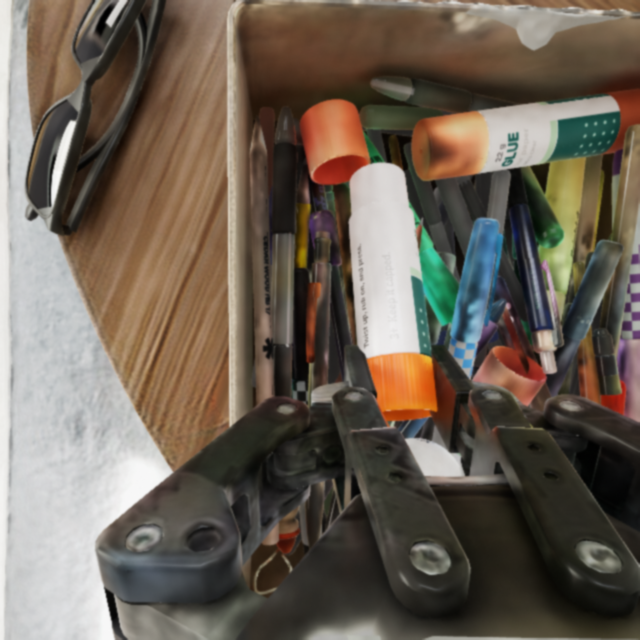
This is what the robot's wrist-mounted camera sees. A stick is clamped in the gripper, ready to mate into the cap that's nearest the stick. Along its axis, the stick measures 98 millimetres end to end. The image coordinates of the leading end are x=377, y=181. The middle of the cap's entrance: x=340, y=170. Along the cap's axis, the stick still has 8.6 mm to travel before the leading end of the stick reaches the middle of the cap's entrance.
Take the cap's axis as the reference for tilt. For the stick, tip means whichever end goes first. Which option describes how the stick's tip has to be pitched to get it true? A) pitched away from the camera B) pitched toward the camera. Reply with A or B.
B

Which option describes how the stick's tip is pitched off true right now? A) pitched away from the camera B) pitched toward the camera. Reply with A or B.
A

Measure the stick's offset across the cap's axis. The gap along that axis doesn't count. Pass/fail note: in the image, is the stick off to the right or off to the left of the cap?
Off to the right

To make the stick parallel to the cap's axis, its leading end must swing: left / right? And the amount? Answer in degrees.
7 deg left

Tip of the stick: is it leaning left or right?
Right.

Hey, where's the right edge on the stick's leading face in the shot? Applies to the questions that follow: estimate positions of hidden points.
x=405, y=176

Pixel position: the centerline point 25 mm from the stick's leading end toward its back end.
x=382, y=232

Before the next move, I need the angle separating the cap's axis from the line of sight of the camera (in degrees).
64

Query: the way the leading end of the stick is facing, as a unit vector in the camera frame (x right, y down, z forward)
[-0.04, -0.93, 0.36]

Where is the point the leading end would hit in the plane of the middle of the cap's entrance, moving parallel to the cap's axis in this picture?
x=372, y=162

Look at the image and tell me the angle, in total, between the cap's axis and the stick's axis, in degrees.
16
